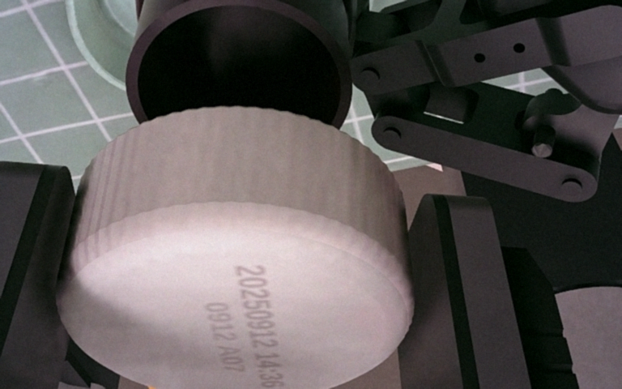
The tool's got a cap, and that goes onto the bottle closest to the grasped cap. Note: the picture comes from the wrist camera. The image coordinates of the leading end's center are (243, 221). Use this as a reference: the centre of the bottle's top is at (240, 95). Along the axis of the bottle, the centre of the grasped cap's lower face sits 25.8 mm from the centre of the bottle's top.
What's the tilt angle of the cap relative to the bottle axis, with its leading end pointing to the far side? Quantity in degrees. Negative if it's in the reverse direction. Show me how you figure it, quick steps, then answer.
If it were straight, the cap would be seen about 48° from end-on
It's seen about 53° from end-on
Its rear end leans 53 - 48 = 5° to the far side, so its leading end points to the near side
=> -5
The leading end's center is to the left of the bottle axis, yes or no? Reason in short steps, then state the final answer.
Leading end at (243, 221), bottle at (240, 95)
Gap along the axis ≈ 25.8 mm
Pushed straight on, it lands at (251, 98)
Its miss has a component of 11.6 px right
Scale that way ≈ 6.5 px/mm
Offset = 11.6 / 6.5 = 1.8 mm
=> no
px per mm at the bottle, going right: 6.5
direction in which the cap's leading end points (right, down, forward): [-0.02, -0.77, 0.63]
